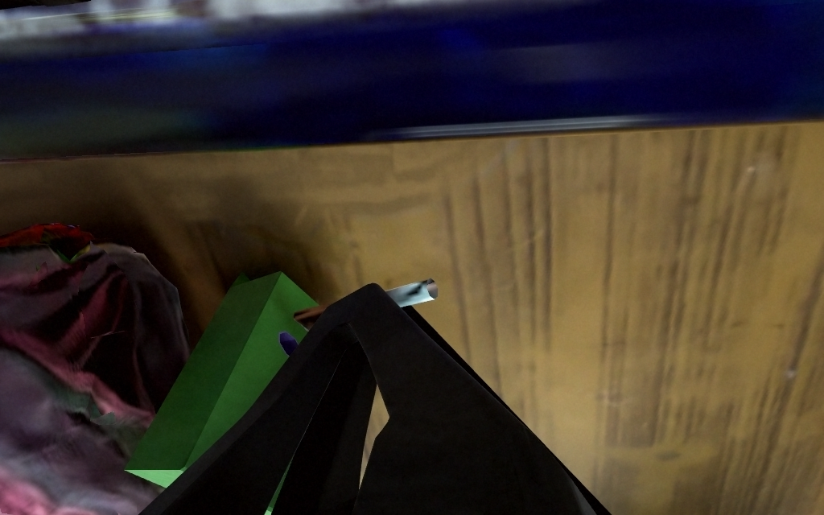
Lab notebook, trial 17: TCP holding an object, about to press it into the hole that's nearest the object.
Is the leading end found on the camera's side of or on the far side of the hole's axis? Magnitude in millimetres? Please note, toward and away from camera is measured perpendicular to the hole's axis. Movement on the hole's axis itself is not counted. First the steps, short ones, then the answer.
Leading end at (298, 323), hole at (290, 346)
Gap along the axis ≈ 1.7 mm
Pushed straight in, it lands at (294, 324)
Its miss has a component of 7.2 px away from the camera
Scale that way ≈ 2.91 px/mm
Offset = 7.2 / 2.91 = 2.5 mm
Answer: Far side, 2.5 mm
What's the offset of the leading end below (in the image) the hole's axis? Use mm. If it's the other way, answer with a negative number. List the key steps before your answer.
Leading end at (298, 323), hole at (290, 346)
Gap along the axis ≈ 1.7 mm
Pushed straight in, it lands at (294, 324)
Its miss has a component of 20.3 px up in the image
Scale that way ≈ 3.82 px/mm
Offset = 20.3 / 3.82 = 5.3 mm
Answer: -5.3
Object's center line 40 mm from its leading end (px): (425, 290)
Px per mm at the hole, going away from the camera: 3.0
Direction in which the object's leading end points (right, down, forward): [-0.83, 0.25, 0.50]
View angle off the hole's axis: 42°
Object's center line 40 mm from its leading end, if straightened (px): (425, 294)
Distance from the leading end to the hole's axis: 5.9 mm
